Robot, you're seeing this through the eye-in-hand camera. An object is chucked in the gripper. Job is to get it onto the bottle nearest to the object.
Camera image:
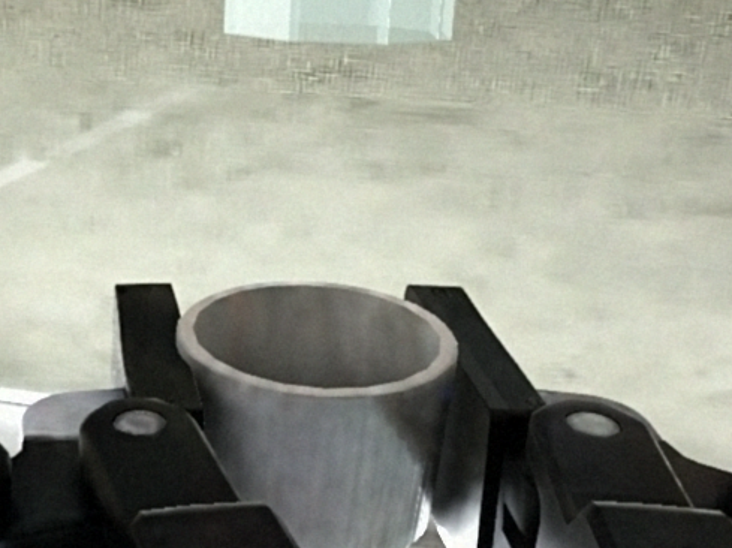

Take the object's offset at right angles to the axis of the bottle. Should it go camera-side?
No.
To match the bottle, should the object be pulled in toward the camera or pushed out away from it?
Pushed out
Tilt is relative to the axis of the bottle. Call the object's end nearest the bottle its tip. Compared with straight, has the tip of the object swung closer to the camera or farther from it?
closer
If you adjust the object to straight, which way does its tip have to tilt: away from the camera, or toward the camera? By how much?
Away from the camera, 7 degrees
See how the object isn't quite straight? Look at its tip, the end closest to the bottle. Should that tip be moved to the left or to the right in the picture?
Left
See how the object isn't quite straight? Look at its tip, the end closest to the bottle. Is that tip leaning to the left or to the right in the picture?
Right
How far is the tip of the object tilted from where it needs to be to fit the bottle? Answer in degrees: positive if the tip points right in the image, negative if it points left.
+2°
